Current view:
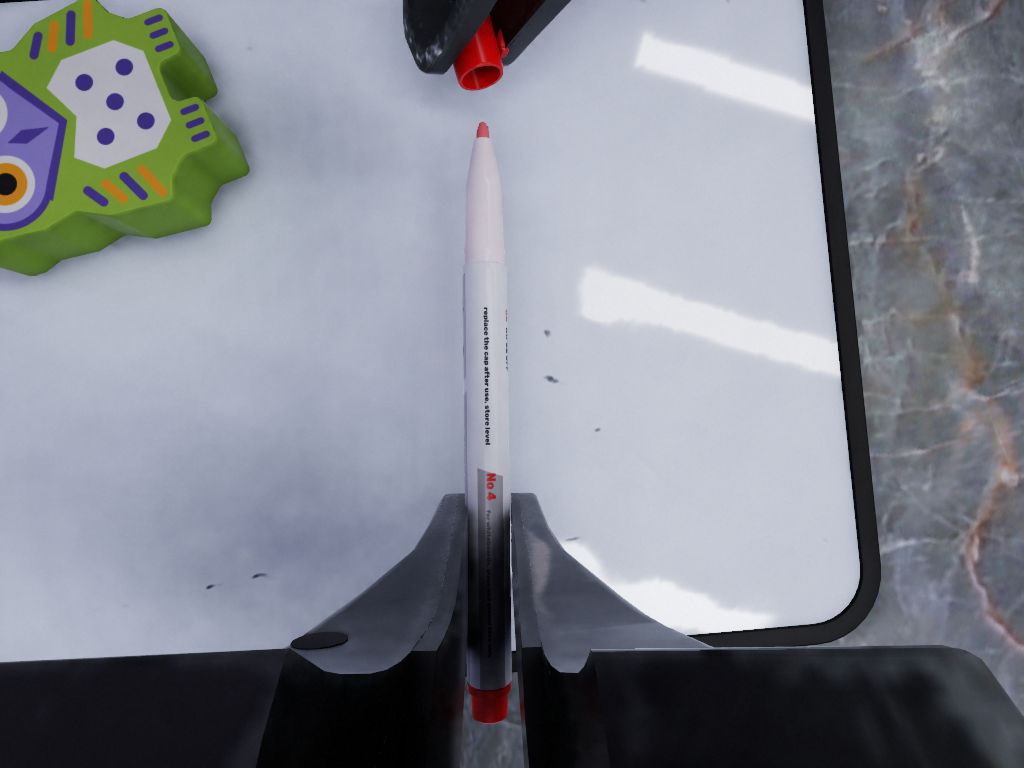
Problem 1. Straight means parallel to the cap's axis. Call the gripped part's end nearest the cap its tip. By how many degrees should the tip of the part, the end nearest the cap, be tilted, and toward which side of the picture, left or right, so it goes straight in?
14° to the left

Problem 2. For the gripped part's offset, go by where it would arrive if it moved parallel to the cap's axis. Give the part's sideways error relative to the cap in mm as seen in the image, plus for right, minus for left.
-2.3 mm

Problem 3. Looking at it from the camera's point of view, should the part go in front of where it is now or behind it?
front

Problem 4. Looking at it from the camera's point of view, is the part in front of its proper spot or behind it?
behind
